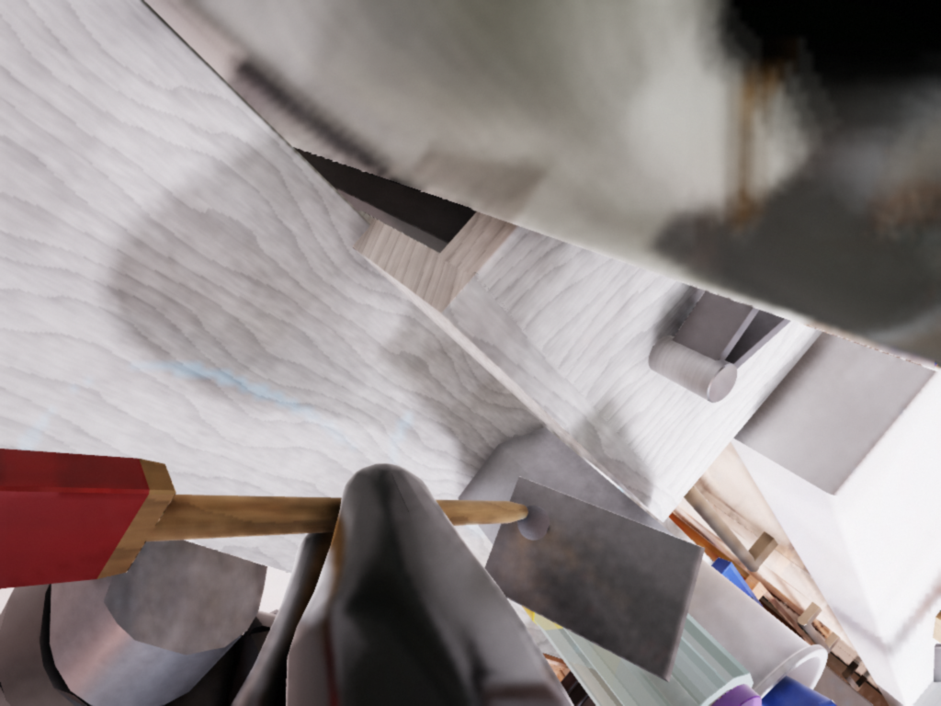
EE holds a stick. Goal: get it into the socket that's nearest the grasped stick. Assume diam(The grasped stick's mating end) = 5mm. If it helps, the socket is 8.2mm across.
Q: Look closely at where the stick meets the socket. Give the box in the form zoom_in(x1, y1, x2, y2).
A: zoom_in(460, 430, 590, 560)
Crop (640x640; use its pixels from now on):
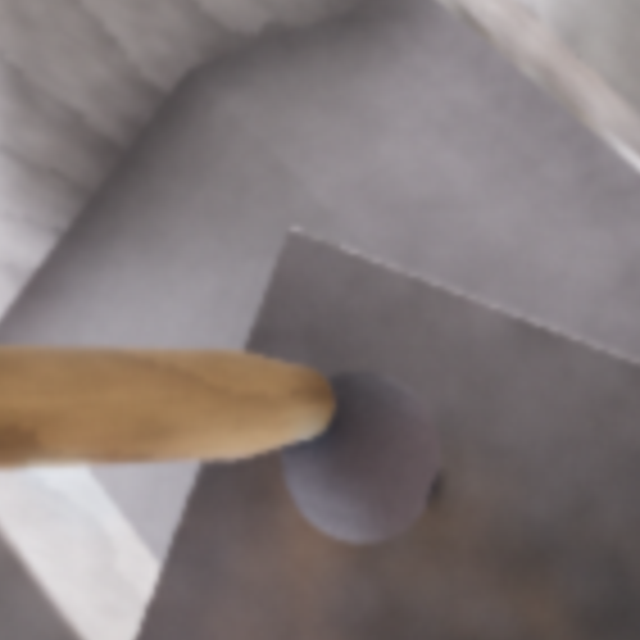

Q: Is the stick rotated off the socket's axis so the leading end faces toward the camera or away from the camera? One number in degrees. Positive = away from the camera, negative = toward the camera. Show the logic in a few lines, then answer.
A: Leading end at (314, 402)
20 mm back along its center line: (101, 405)
If it were straight, that would be at (191, 343)
The difference has a component of 64.5 px away from the camera
At about 21.66 px/mm, that's 64.5 / 21.66 = 3.0 mm
Its tail end leans asin(3.0 / 20) = 9° that way, so its leading end points toward the camera
Answer: -9

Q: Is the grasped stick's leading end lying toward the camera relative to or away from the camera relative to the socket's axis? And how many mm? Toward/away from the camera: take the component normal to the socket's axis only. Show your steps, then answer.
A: Leading end at (314, 402), socket at (360, 455)
Gap along the axis ≈ 0.8 mm
Pushed straight in, it lands at (319, 404)
Its miss has a component of 57.5 px away from the camera
Scale that way ≈ 19.61 px/mm
Offset = 57.5 / 19.61 = 2.9 mm
Answer: away, 2.9 mm

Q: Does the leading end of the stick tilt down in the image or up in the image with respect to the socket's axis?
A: up

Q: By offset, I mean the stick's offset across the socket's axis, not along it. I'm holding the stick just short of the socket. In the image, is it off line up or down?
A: up

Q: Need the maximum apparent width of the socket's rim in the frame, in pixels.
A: 172 px

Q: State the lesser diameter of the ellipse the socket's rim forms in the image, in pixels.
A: 158 px

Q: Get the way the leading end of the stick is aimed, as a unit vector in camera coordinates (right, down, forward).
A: [0.55, 0.24, 0.80]
